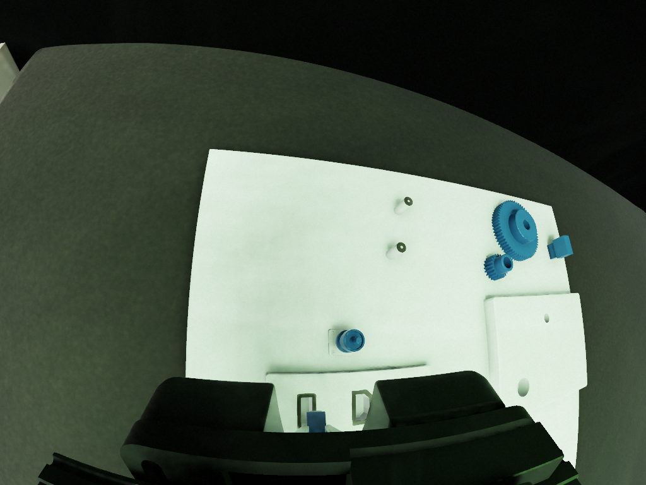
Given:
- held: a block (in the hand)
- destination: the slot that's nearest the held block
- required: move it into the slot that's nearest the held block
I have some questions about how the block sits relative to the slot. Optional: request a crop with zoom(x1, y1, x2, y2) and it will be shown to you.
zoom(270, 360, 370, 460)
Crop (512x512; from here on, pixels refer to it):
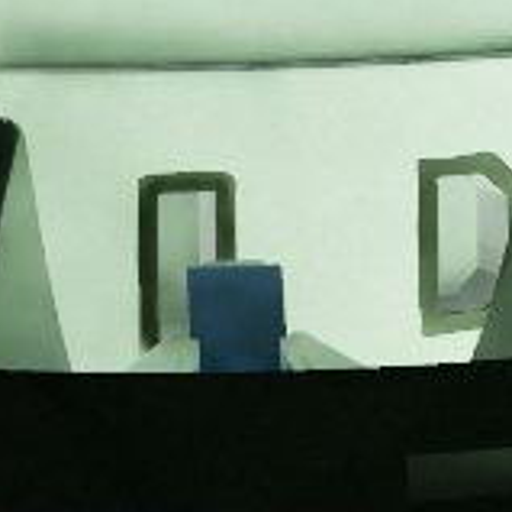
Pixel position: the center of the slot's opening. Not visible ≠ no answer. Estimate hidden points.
(188, 268)
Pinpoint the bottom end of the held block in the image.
(235, 341)
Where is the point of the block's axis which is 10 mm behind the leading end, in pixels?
(237, 363)
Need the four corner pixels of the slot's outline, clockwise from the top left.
(156, 193), (217, 191), (219, 341), (159, 345)
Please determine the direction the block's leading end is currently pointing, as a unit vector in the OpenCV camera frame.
[-0.04, 0.33, 0.94]
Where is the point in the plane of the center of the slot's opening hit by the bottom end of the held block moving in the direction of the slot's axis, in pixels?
(188, 298)
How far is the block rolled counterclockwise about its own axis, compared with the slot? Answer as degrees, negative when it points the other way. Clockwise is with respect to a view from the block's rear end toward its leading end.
1
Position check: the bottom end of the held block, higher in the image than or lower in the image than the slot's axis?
lower
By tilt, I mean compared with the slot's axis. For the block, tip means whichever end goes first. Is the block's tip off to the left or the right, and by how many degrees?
The right, 12°
